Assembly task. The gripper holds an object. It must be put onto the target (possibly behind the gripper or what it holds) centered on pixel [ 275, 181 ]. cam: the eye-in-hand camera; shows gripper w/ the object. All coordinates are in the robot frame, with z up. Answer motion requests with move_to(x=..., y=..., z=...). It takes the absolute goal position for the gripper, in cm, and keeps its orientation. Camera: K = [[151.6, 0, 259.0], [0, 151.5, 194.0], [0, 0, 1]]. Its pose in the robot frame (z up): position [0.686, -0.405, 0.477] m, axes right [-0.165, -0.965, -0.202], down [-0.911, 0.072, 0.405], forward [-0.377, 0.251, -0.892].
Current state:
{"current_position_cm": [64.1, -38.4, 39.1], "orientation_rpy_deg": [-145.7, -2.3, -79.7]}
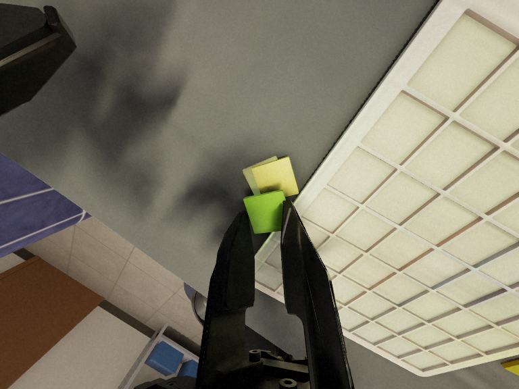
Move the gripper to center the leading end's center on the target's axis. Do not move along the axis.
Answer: move_to(x=65.8, y=-38.9, z=39.1)
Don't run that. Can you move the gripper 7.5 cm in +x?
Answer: move_to(x=71.6, y=-38.4, z=39.1)
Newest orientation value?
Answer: [-145.7, -2.3, -79.7]
